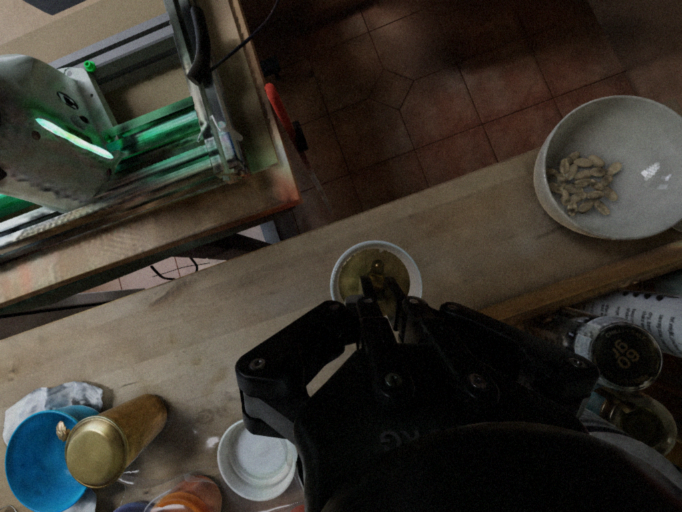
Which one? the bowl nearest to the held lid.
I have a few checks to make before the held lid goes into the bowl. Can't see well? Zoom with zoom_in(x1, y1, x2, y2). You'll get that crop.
zoom_in(290, 190, 490, 390)
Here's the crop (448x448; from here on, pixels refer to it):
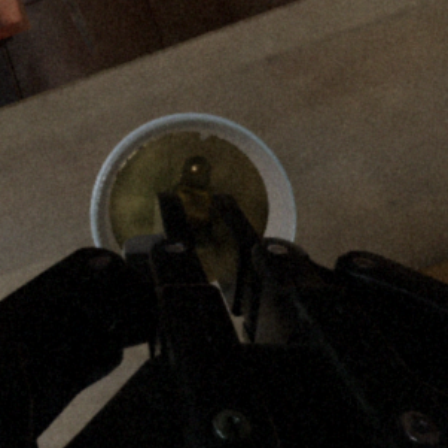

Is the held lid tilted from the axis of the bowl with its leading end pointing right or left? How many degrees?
1° left

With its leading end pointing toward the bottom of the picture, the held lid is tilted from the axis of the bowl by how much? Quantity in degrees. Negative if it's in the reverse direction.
-12

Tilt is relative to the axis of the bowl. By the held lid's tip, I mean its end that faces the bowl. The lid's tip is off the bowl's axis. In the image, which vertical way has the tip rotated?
Up

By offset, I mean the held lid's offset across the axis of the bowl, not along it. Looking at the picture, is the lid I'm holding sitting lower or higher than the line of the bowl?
higher

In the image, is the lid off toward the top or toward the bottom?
Top
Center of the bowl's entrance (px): [193, 217]
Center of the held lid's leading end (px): [187, 209]
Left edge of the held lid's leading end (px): [108, 209]
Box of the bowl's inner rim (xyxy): [98, 121, 292, 316]
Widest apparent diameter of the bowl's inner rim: 197 px
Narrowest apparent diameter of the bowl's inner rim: 193 px
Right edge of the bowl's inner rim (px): [293, 218]
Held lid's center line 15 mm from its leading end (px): [190, 221]
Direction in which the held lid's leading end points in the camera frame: [0.08, -0.15, 0.99]

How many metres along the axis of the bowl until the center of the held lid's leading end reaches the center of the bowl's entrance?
Can't tell exactly when looking along the axis: about 0.0210 to 0.0450 m. A look from the side would settle it.
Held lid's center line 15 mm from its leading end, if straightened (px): [189, 212]
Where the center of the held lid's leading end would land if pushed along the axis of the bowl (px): [184, 205]
